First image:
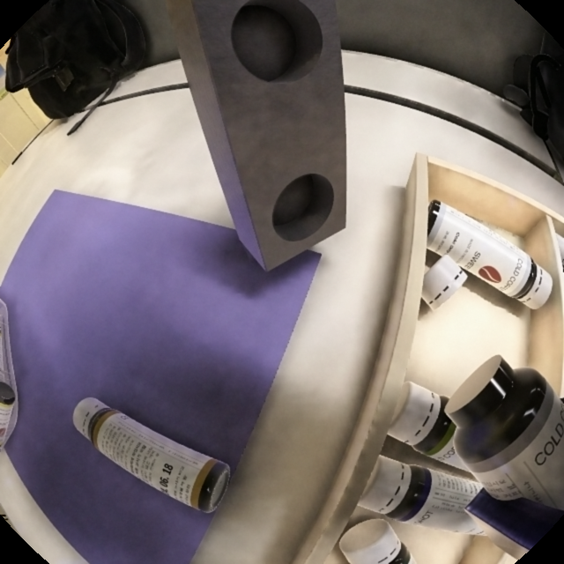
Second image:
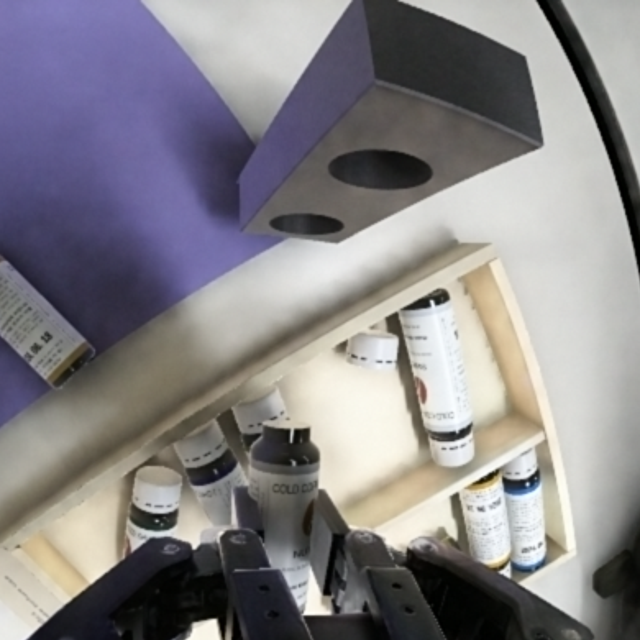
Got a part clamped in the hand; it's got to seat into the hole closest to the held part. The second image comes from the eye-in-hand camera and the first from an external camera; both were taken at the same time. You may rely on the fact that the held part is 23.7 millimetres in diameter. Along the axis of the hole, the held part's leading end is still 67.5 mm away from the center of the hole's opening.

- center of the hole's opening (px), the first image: (305, 209)
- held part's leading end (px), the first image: (473, 384)
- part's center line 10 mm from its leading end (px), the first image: (499, 415)
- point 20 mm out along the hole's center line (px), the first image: (347, 241)
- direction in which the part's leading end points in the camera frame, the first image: [-0.56, -0.64, 0.53]
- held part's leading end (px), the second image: (286, 424)
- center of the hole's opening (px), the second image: (306, 224)
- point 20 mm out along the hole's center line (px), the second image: (306, 281)
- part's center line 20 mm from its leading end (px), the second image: (283, 482)
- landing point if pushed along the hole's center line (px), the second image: (290, 222)
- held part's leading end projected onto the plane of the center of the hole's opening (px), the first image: (289, 214)
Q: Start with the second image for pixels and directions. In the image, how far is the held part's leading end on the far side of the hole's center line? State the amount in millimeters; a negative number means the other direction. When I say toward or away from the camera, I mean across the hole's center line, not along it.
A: -3
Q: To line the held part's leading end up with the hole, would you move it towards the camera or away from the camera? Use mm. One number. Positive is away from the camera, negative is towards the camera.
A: 3
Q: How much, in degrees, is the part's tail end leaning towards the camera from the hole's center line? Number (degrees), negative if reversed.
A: -4
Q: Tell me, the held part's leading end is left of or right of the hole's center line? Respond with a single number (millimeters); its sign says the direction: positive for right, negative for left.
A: -5
